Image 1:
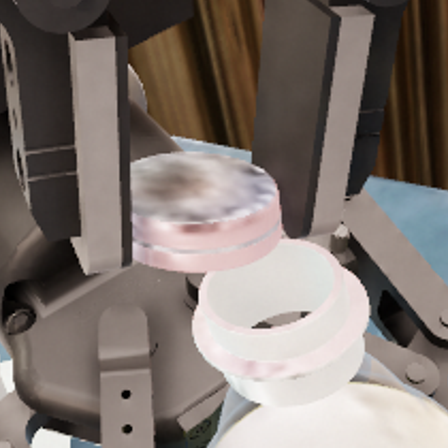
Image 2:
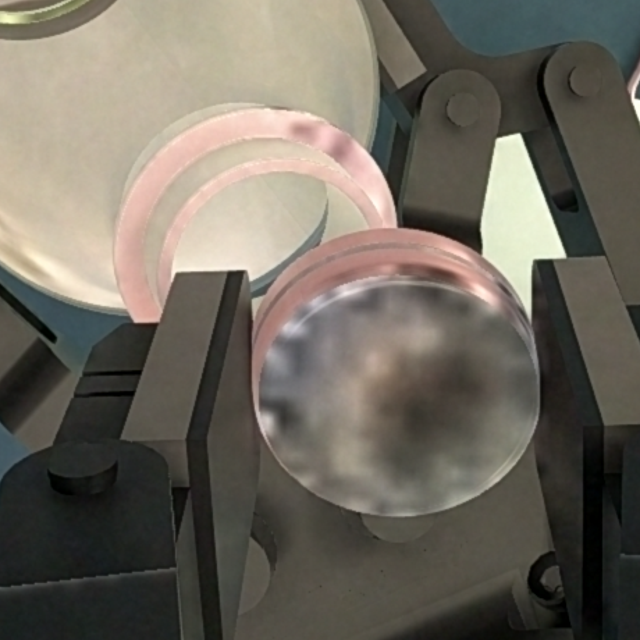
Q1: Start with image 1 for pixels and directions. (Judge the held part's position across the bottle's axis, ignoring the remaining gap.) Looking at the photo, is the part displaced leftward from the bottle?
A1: Yes
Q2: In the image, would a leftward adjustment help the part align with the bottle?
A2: No
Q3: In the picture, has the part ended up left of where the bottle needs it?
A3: Yes
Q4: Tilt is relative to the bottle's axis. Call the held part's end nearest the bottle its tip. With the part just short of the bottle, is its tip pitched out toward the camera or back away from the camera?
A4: Out toward the camera
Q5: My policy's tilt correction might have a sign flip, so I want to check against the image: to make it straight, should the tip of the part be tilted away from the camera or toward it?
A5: The tip should be tilted away from the camera.
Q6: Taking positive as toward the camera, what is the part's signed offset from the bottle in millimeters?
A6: -3.6 mm
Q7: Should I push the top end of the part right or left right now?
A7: Left
